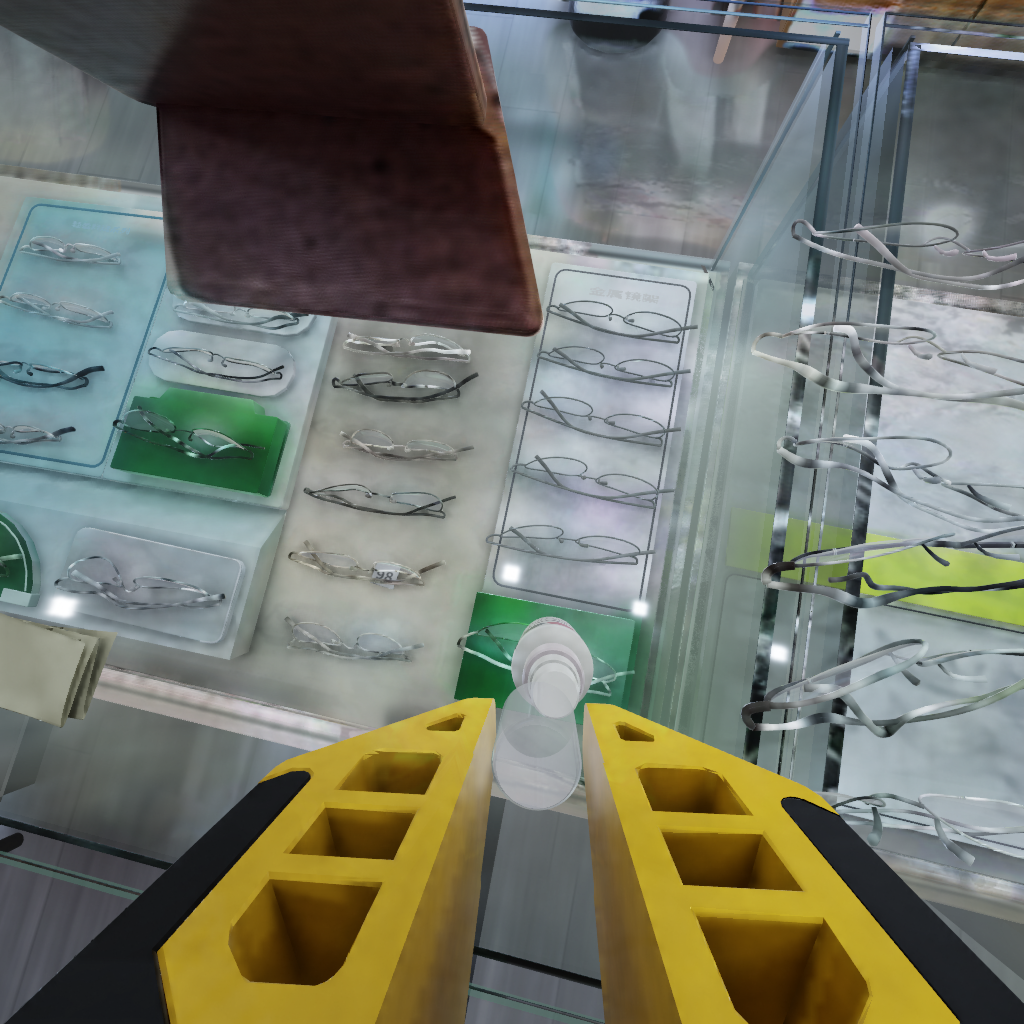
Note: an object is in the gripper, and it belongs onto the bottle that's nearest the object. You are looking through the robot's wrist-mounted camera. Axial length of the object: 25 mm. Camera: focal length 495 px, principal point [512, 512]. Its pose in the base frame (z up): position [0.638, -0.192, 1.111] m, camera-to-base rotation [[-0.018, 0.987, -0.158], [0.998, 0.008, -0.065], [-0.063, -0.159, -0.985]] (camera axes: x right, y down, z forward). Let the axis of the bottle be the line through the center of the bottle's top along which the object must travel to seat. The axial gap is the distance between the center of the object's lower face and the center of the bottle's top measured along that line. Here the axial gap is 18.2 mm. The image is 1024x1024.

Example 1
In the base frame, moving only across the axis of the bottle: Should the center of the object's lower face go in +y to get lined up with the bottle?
Yes
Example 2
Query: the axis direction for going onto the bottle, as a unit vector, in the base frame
[0.00, 0.00, -1.00]
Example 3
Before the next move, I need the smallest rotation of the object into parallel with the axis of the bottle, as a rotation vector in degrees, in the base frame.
[0, -4, 0]
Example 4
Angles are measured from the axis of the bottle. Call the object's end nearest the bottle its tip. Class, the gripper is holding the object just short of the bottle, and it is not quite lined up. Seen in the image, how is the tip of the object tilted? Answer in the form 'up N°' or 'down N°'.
up 4°
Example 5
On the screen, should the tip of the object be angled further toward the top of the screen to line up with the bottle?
No
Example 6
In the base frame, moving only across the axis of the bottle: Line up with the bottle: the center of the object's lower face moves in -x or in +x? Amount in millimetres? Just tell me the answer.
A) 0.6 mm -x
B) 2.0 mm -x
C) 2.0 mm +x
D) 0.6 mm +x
B
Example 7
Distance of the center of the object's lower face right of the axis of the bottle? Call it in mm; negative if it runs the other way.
-4.2
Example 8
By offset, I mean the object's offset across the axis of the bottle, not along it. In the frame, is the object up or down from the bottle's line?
It's down from the line in the frame.
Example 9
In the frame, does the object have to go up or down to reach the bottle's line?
It has to go up in the frame.
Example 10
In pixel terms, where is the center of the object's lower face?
[537, 719]
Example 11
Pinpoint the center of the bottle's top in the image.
[555, 694]
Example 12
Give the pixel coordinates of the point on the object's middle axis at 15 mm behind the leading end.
[536, 744]
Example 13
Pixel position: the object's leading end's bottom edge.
[538, 757]
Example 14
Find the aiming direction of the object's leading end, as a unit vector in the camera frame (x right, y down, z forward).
[0.06, 0.09, 0.99]
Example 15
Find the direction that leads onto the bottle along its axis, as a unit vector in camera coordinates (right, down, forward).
[0.06, 0.16, 0.99]
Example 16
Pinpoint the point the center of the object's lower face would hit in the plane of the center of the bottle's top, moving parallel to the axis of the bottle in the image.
[538, 701]
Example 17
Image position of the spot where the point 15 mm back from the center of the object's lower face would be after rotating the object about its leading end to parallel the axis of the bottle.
[536, 739]
